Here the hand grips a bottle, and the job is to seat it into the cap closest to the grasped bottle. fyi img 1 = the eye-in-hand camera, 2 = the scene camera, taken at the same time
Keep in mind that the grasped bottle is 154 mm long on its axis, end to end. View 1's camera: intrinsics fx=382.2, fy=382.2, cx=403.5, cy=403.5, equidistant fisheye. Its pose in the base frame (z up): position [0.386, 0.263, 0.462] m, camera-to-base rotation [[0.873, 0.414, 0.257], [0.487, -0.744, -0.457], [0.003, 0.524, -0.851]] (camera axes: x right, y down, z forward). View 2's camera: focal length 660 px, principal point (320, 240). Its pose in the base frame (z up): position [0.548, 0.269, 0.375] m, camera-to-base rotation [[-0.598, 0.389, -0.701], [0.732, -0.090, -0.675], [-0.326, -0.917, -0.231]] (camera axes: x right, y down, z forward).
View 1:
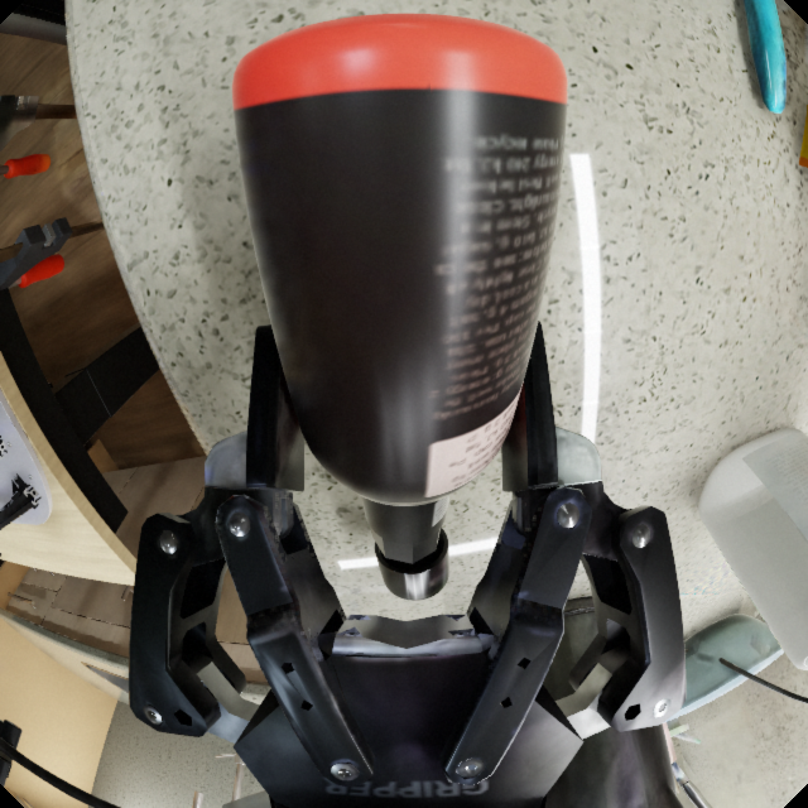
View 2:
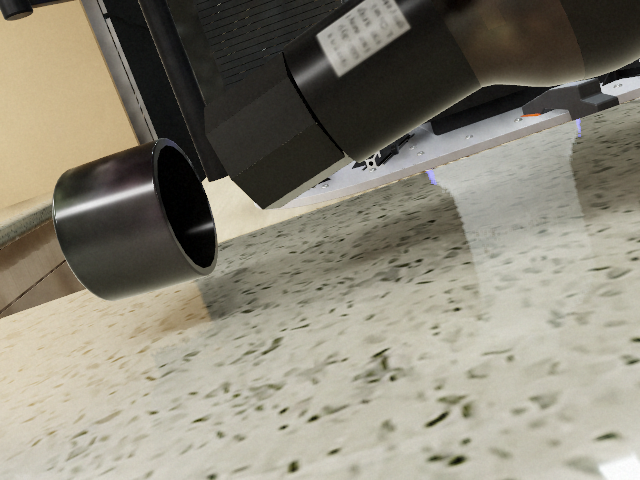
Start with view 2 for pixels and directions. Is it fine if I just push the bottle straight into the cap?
Not yet. Tilt the bottle's tail end 16° down in the image and 6° away from the camera, pivoting on its leading end. Shift the bottle 6.6 mm down in the image. Then push it straight in.
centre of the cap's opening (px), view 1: (411, 543)
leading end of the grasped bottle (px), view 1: (406, 531)
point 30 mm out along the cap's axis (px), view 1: (404, 496)
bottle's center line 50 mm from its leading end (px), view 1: (405, 462)
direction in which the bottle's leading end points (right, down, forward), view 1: [0.02, 0.69, 0.73]
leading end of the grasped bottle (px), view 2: (242, 159)
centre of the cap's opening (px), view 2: (187, 206)
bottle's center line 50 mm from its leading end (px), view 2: (434, 29)
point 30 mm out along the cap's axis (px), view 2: (310, 169)
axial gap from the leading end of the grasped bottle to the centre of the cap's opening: 16.0 mm
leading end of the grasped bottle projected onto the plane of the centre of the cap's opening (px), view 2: (178, 179)
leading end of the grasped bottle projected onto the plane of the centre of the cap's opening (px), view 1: (410, 555)
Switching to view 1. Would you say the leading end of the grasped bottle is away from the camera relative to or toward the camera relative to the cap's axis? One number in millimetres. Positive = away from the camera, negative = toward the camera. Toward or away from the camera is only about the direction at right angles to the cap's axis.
-6.5
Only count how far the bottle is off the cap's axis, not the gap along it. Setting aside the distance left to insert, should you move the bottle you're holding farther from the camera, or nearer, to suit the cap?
Farther
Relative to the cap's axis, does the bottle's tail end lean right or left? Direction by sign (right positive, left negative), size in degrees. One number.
+3
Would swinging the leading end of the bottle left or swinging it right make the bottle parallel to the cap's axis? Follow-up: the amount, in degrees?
right, 3°
